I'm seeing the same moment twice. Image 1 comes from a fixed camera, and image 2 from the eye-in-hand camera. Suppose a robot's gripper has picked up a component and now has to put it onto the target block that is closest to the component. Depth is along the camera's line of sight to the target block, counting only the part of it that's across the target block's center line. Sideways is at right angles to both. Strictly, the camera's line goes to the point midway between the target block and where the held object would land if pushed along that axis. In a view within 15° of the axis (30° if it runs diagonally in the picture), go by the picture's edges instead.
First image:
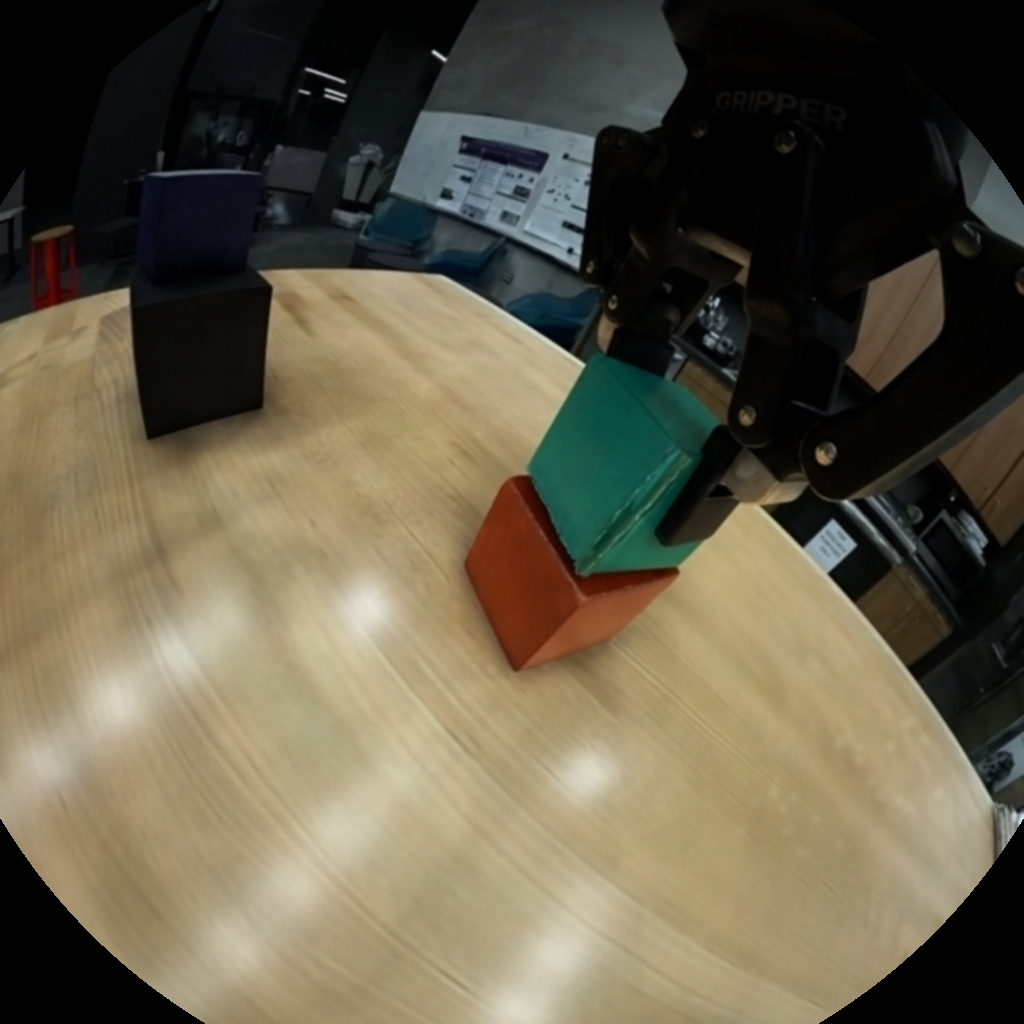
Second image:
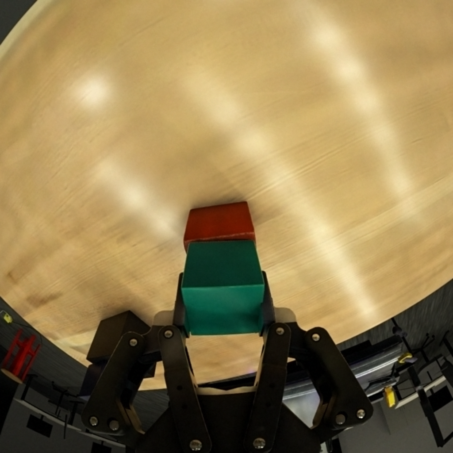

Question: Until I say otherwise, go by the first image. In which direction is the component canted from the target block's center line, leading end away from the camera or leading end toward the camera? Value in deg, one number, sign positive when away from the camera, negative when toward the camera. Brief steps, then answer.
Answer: If it were straight, the component would be seen about 57° from end-on
It's seen about 58° from end-on
Its rear end leans 58 - 57 = 1° away from the camera, so its leading end points toward the camera
Answer: -1
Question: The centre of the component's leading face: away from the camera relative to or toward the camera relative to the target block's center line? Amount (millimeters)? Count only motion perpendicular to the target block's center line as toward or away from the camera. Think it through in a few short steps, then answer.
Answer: The first image: leading end at (603, 518), target block at (599, 524)
The second image: leading end at (223, 267), target block at (223, 265)
Let g be the gap along the axis, d the offset away from the first image's camera, and s the offset to the right in the first image
s ≈ -0.2 mm
In the first image it looks 2.4 mm out along the axis: 0.83 g + 0.56 d = 2.4
In the second image it looks 1.5 mm out along the axis: 0.64 g - 0.6 d - 0.47 s = 1.5
Solving: g = 2.6 mm, d = 0.4 mm
Answer: 0.4 mm away
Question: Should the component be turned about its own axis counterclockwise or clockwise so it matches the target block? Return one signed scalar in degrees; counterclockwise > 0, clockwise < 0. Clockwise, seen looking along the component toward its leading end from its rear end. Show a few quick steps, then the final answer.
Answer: Across its leading end, its midline runs from (575, 472) to (635, 573)
Matched to the target block, that would run from (570, 472) to (640, 572)
So it's rolled about 6° clockwise
Answer: 6
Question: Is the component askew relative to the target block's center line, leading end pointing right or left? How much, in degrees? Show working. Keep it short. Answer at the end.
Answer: Leading end at (603, 518)
30 mm back along its center line: (654, 450)
If it were straight, that would be at (652, 449)
The difference has a component of 2.1 px right
At about 3.39 px/mm, that's 2.1 / 3.39 = 0.6 mm
Its rear end leans asin(0.6 / 30) = 1° that way, so its leading end points left
Answer: 1° left
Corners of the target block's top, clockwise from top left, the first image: (505, 473), (609, 473), (684, 572), (582, 602)
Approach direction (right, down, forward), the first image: [-0.37, 0.68, 0.63]
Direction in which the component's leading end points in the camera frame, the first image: [-0.39, 0.68, 0.62]
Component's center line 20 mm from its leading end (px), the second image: (223, 286)
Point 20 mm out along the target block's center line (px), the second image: (224, 284)
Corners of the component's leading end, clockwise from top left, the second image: (188, 241), (254, 239), (252, 287), (195, 290)
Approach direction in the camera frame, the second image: [-0.02, -0.51, 0.86]
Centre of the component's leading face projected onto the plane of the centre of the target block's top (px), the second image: (222, 264)
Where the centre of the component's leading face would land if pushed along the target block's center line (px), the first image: (599, 523)
